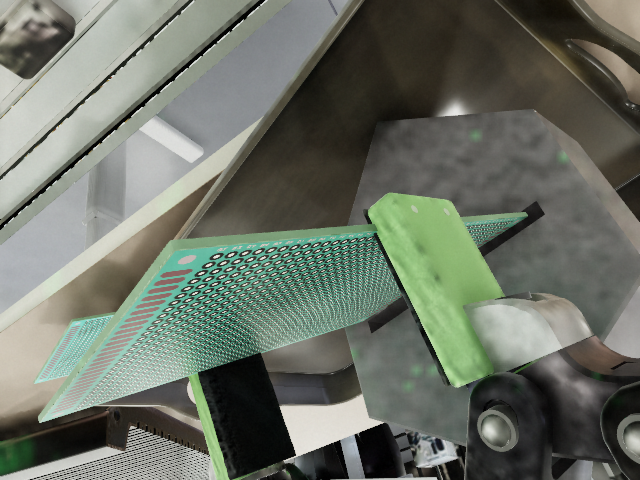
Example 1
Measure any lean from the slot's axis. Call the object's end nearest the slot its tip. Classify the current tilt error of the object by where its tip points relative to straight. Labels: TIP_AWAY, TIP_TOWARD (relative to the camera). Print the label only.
TIP_AWAY
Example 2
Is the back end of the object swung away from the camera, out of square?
No
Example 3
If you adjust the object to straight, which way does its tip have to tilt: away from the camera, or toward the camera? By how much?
Toward the camera, 11 degrees
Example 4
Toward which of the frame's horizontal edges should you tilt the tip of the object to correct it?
Toward the bottom edge
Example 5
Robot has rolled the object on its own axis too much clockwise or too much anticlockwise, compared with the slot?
clockwise
